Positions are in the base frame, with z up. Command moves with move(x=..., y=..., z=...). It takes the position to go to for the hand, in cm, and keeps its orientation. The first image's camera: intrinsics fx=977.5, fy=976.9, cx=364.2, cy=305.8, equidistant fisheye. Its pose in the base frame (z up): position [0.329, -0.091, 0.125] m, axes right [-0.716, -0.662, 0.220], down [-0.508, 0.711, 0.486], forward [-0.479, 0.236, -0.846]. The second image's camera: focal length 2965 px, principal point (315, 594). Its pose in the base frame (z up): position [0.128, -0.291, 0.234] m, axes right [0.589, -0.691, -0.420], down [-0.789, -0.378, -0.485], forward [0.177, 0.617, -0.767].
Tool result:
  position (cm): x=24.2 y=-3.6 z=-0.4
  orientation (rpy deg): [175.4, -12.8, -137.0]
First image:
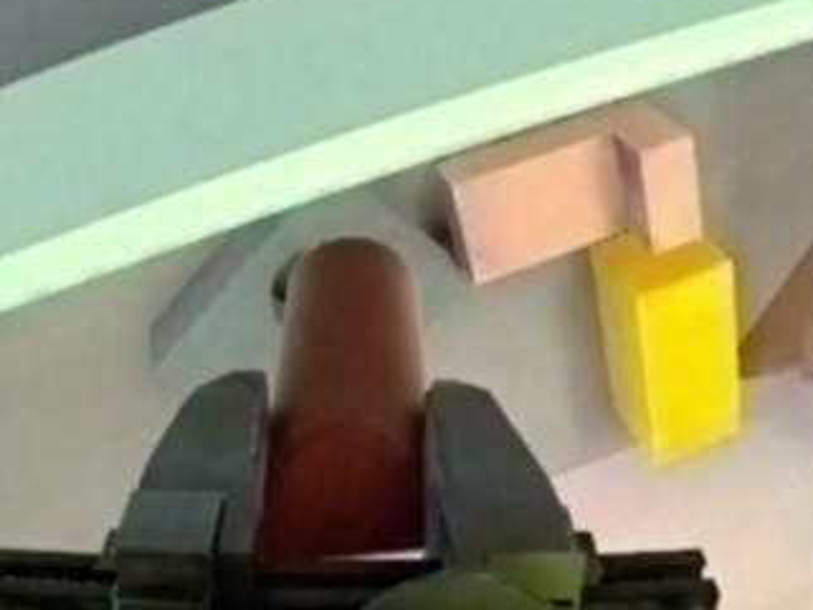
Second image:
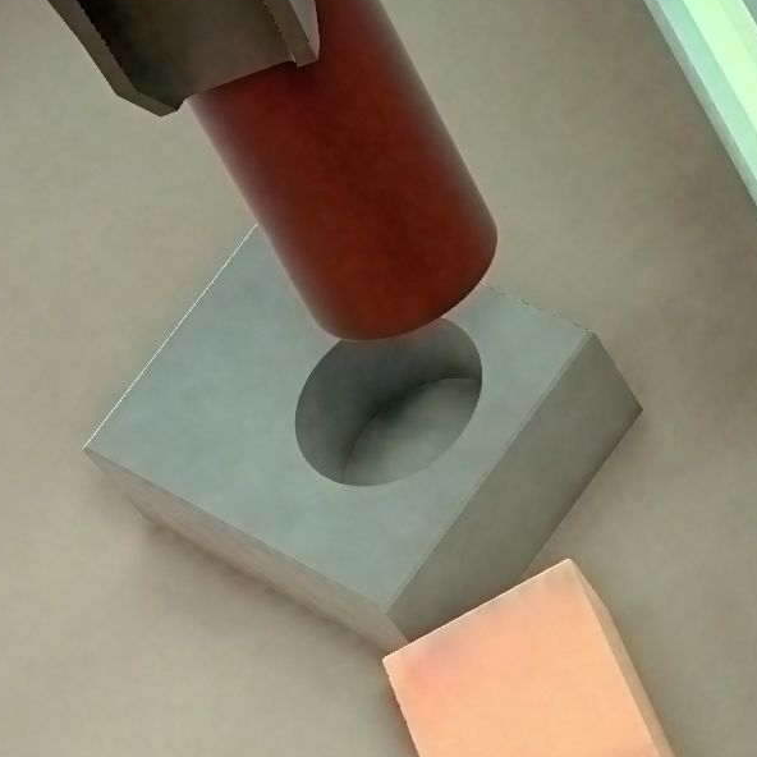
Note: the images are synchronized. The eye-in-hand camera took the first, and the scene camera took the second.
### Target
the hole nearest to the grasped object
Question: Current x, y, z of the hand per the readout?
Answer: x=24.2 y=-3.6 z=-0.4
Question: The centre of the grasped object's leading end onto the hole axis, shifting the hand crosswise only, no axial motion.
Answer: move(x=23.3, y=-2.6, z=-0.4)
